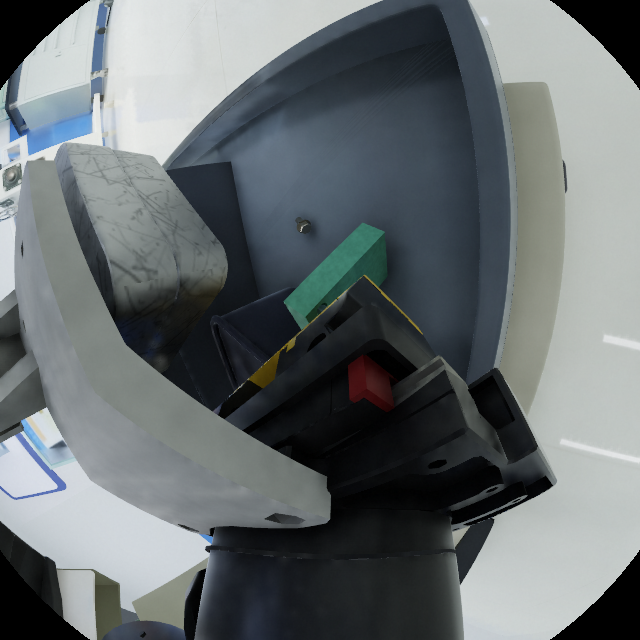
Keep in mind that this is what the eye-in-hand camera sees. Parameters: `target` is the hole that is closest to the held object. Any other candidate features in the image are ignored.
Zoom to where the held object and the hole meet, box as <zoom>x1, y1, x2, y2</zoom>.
<zoom>260, 260, 360, 360</zoom>
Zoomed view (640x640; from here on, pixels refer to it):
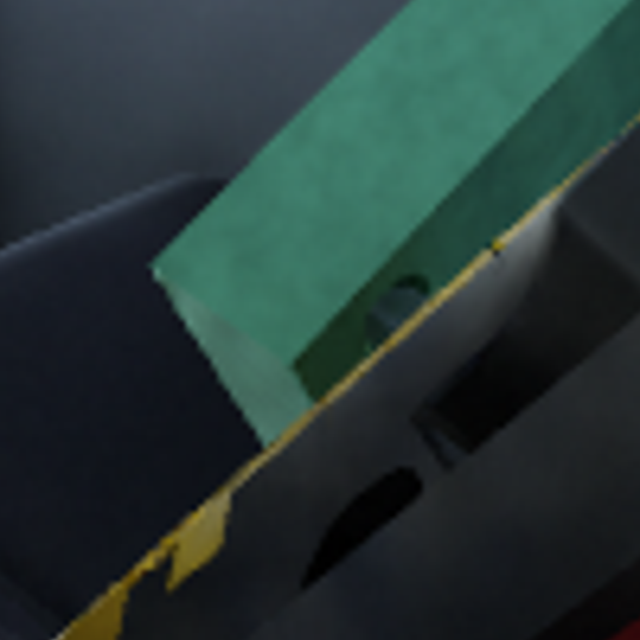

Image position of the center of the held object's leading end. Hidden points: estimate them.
[393, 318]

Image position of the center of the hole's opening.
[398, 316]

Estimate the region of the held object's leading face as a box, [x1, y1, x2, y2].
[364, 285, 421, 351]

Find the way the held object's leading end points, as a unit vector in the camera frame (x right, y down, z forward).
[-0.63, -0.46, 0.63]

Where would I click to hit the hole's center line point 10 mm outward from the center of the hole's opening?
[488, 376]

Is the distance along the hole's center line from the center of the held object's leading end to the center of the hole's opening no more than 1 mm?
yes

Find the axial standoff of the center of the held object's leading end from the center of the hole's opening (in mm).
0.7

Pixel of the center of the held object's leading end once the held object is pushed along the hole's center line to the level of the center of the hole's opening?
[386, 314]

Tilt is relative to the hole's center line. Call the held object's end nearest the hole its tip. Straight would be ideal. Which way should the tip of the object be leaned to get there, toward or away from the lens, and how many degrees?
Toward the lens, 10°

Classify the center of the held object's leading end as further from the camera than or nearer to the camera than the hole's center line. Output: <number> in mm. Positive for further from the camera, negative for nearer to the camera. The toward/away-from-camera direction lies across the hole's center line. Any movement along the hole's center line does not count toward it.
-1.8

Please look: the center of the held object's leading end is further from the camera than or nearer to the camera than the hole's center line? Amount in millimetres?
1.8 mm nearer
